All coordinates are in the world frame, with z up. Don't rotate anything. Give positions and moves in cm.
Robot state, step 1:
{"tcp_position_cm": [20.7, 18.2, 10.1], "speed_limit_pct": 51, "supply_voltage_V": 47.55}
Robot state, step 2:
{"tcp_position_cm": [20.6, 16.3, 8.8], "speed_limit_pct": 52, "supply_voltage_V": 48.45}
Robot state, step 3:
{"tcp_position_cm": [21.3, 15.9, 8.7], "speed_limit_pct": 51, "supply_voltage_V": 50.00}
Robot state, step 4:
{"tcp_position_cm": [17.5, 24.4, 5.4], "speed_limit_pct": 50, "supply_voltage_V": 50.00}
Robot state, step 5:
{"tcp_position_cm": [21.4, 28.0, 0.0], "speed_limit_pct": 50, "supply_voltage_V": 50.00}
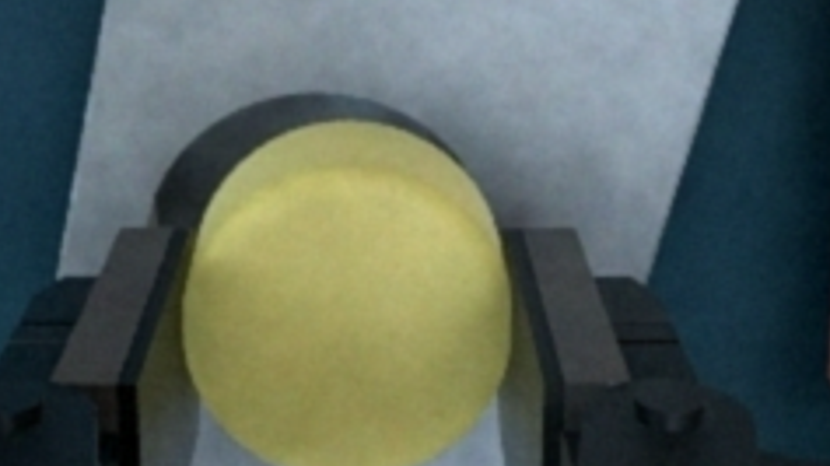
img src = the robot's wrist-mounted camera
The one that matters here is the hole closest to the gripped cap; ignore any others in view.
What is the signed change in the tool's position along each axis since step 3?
[0.1, 12.1, -8.7]

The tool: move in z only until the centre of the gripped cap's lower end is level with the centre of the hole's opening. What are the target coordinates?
[21.4, 28.0, -0.6]

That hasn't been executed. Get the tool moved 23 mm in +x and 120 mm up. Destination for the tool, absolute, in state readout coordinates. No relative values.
[23.7, 28.0, 12.0]
